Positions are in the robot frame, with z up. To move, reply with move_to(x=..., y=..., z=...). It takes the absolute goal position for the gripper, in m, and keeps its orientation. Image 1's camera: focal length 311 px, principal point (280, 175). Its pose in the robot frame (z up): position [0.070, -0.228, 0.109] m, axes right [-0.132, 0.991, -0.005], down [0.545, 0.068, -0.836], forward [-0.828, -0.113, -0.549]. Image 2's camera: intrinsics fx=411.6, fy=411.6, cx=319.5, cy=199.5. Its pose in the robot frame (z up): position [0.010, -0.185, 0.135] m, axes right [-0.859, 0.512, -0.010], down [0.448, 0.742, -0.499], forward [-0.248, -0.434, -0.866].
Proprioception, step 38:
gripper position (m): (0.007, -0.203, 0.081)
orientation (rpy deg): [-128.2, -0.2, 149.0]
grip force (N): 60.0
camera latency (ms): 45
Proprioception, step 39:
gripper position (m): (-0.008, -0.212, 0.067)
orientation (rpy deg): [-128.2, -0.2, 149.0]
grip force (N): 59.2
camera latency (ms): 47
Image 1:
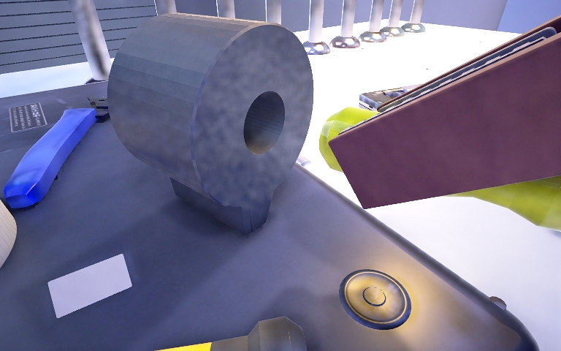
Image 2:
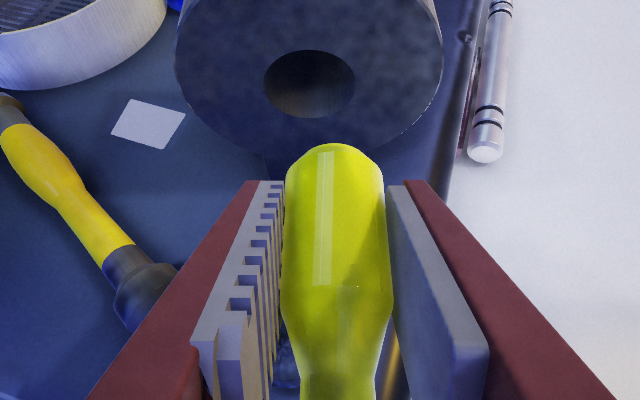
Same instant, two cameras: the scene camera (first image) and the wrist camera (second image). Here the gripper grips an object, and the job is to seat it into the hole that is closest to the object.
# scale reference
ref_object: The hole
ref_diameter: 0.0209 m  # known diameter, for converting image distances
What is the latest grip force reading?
59.2 N
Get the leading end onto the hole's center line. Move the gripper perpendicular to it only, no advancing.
move_to(x=-0.004, y=-0.214, z=0.067)
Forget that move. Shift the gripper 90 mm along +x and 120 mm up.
move_to(x=0.082, y=-0.212, z=0.187)
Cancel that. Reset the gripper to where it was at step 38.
move_to(x=0.007, y=-0.203, z=0.081)
